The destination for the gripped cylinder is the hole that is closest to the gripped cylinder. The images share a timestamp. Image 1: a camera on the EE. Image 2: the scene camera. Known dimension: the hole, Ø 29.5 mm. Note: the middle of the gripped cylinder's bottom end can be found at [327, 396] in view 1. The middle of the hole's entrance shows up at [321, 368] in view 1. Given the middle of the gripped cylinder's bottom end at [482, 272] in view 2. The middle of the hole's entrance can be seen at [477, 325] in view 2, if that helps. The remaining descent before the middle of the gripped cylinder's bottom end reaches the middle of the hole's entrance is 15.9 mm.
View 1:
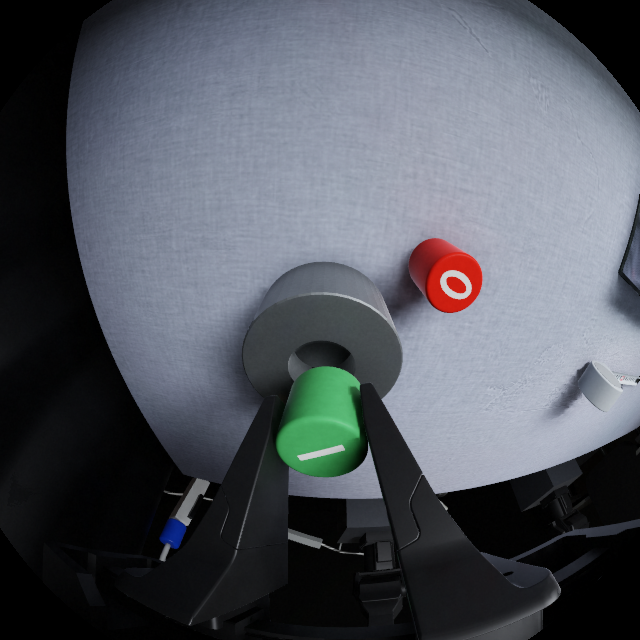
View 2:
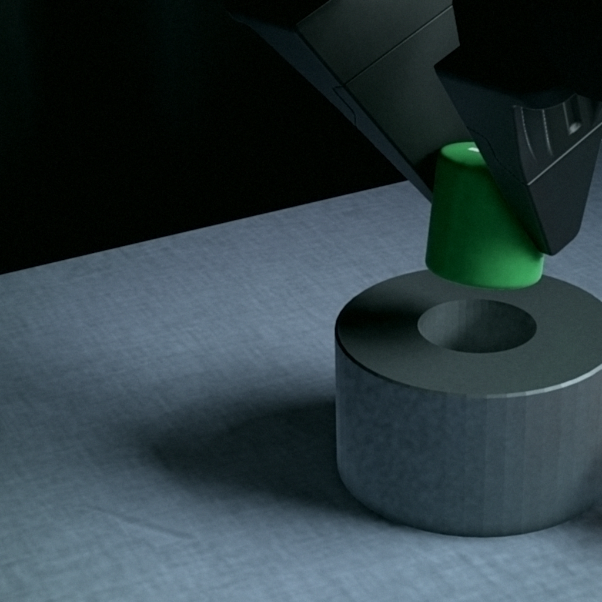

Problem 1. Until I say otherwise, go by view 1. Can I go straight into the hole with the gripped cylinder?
No. Tilt the gripped cylinder's back end 3.4° to the right and 9.1° further from the camera, pivoting on its leading end. Shift the gripped cylinder 2.6 mm to the left and 0.6 mm nearer to the camera. Then slide it straight in.
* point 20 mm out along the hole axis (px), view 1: [320, 402]
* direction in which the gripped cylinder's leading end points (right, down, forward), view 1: [0.09, -0.35, 0.93]
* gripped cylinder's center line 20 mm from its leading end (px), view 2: [492, 192]
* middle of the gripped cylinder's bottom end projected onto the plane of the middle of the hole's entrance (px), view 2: [481, 329]
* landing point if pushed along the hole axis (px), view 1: [327, 369]

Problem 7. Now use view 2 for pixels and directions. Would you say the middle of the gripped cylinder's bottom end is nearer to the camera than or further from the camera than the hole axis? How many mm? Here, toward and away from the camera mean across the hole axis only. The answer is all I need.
nearer, 2.5 mm

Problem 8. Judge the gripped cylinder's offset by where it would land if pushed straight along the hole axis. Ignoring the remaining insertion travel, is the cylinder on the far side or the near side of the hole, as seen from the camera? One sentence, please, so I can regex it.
It is on the near side.

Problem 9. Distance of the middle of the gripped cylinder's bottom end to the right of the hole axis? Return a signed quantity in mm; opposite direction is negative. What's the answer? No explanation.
1.0
